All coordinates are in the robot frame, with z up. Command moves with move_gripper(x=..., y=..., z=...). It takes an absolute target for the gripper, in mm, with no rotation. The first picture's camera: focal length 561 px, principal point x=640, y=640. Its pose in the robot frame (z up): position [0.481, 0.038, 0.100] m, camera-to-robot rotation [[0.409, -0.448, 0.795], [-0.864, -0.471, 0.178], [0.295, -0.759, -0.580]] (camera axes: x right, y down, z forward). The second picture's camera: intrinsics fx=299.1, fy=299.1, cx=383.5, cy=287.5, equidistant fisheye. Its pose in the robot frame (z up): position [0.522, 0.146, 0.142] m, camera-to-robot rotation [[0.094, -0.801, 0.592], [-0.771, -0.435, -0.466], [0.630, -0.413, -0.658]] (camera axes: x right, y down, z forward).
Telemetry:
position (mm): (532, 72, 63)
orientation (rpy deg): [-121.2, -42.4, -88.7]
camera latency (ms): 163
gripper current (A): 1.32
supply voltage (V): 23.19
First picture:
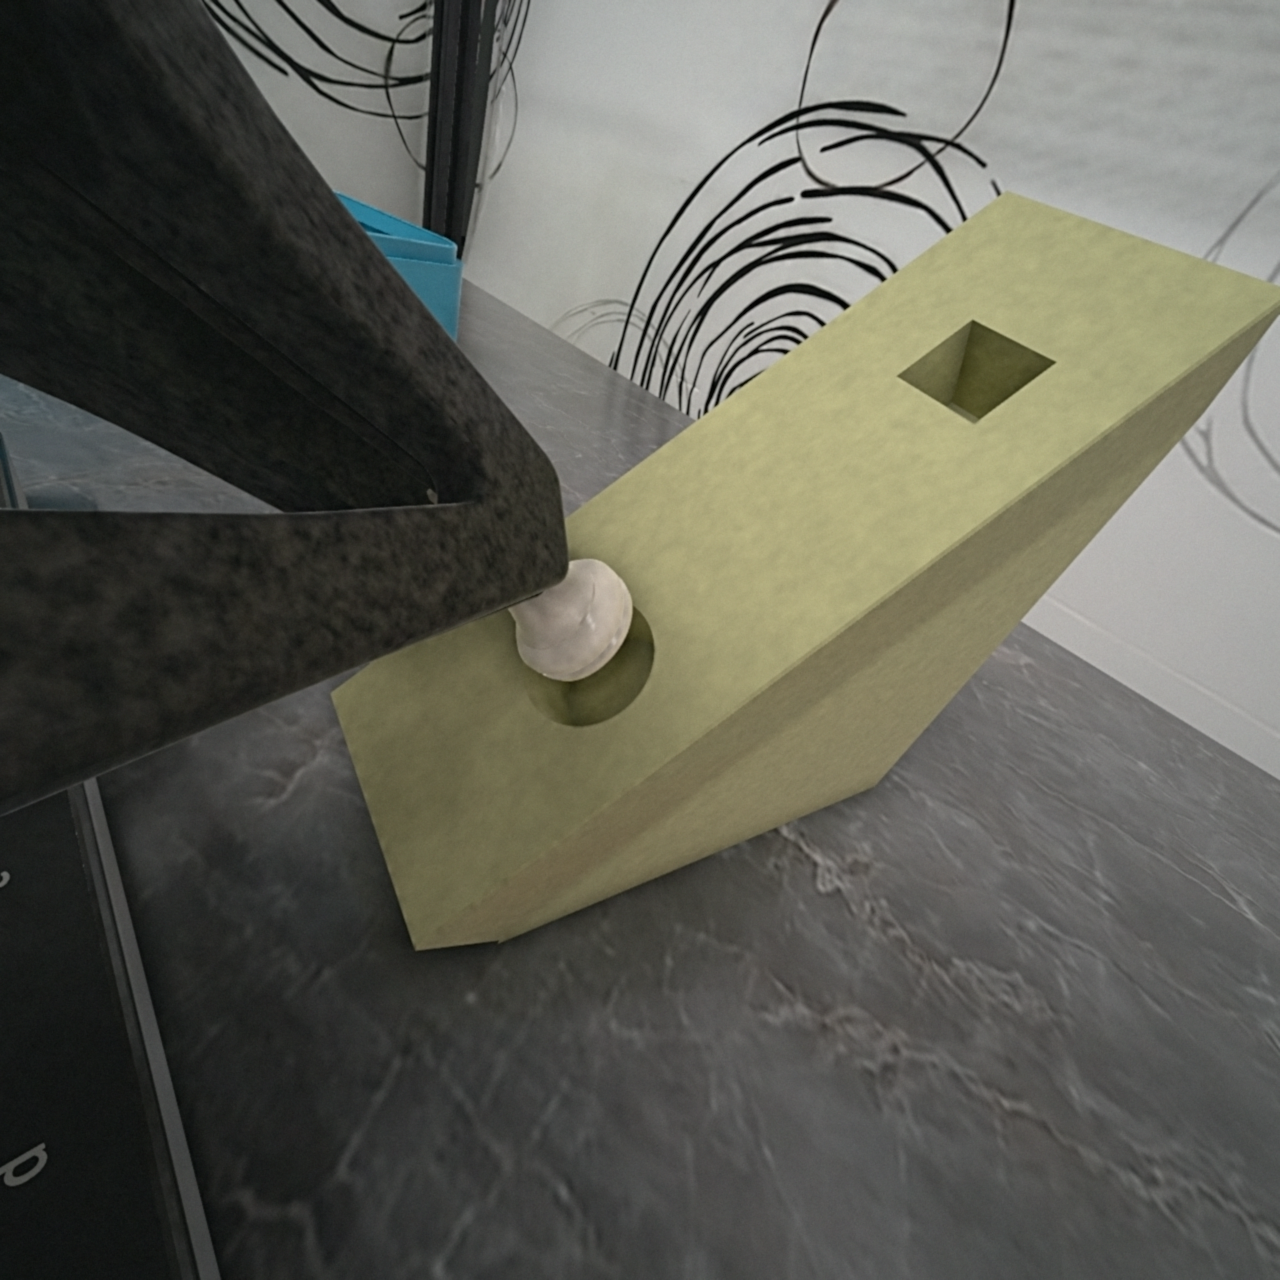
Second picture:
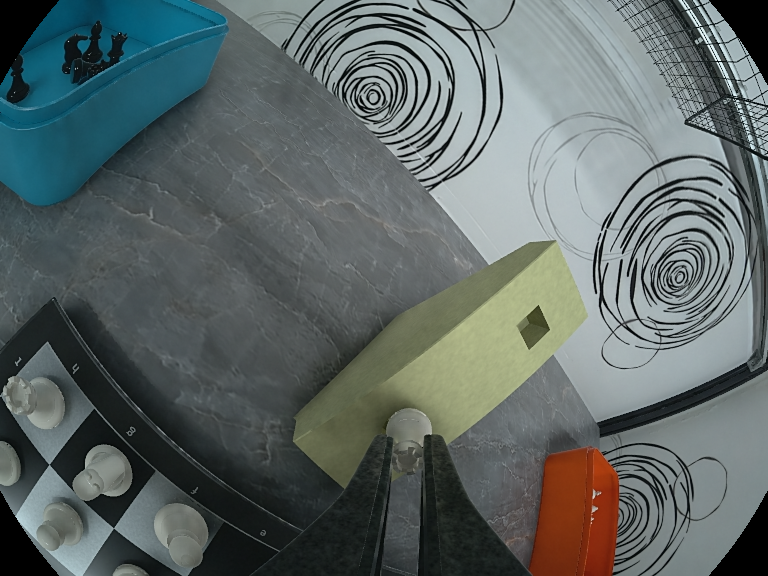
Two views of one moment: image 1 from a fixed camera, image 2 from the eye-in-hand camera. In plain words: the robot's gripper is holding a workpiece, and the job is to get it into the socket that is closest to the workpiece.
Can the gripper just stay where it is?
move_gripper(x=532, y=72, z=63)
